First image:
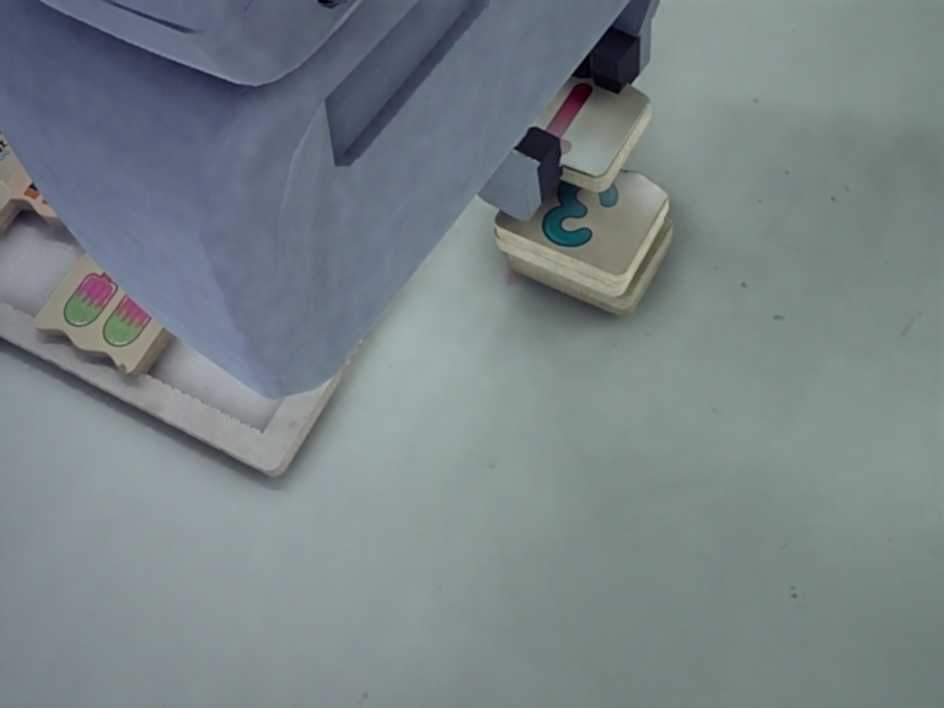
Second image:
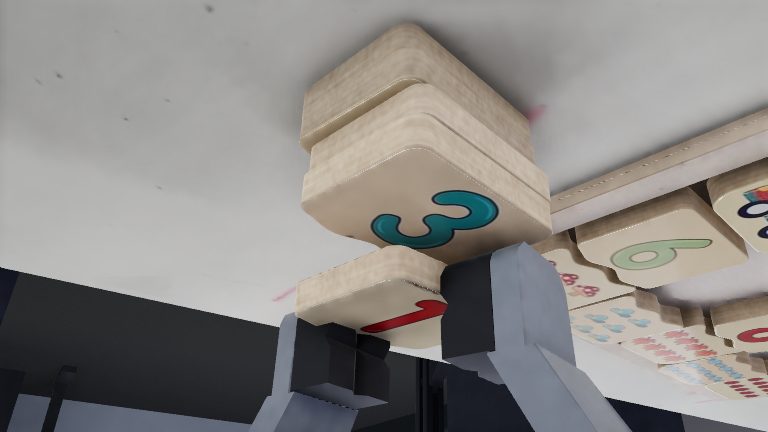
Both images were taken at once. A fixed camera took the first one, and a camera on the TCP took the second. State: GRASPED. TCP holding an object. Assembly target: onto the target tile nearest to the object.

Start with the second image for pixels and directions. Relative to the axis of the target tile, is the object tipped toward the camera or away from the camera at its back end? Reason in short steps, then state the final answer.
Leading end at (404, 291)
10 mm back along its center line: (406, 343)
If it were straight, that would be at (404, 342)
The difference has a component of 0.7 px away from the camera
At about 1.71 px/mm, that's 0.7 / 1.71 = 0.4 mm
Its back end leans asin(0.4 / 10) = 2° that way, so its leading end points toward the camera
=> away
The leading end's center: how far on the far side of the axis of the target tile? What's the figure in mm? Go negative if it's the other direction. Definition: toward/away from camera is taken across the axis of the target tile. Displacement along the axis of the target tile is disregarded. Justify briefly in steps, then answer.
The second image: leading end at (404, 291), target tile at (426, 224)
The first image: leading end at (566, 128), target tile at (582, 204)
Let g be the gap along the axis, d the offset away from the second image's camera, and s the offset to the right in the second image
s ≈ -3.7 mm
In the second image it looks 12.7 mm out along the axis: 0.88 g + 0.48 d + 0.01 s = 12.7
In the first image it looks 18.8 mm out along the axis: 0.55 g + 0.8 d - 0.24 s = 18.8
Solving: g = 3.6 mm, d = 19.9 mm
=> +19.9
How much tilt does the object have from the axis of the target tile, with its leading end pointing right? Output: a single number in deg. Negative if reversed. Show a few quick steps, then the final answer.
Leading end at (404, 291)
10 mm back along its center line: (406, 343)
If it were straight, that would be at (404, 342)
The difference has a component of 2.4 px right
At about 5.49 px/mm, that's 2.4 / 5.49 = 0.4 mm
Its back end leans asin(0.4 / 10) = 2° that way, so its leading end points left
=> -2
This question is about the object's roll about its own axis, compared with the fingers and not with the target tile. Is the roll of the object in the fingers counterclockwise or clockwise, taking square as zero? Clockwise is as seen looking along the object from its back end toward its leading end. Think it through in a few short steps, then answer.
Across its leading end, its midline runs from (353, 308) to (464, 271)
Square in the fingers, that would run from (349, 307) to (468, 273)
So it's rolled about 5° counterclockwise
=> counterclockwise
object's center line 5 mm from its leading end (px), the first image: (564, 115)
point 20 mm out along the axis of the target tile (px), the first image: (578, 154)
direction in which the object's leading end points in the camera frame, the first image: [0.20, 0.43, 0.88]
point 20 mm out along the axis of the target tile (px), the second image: (427, 343)
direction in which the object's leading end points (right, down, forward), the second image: [-0.02, -0.89, 0.46]
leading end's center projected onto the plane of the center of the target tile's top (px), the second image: (405, 274)
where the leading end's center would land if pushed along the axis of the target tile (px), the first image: (567, 137)
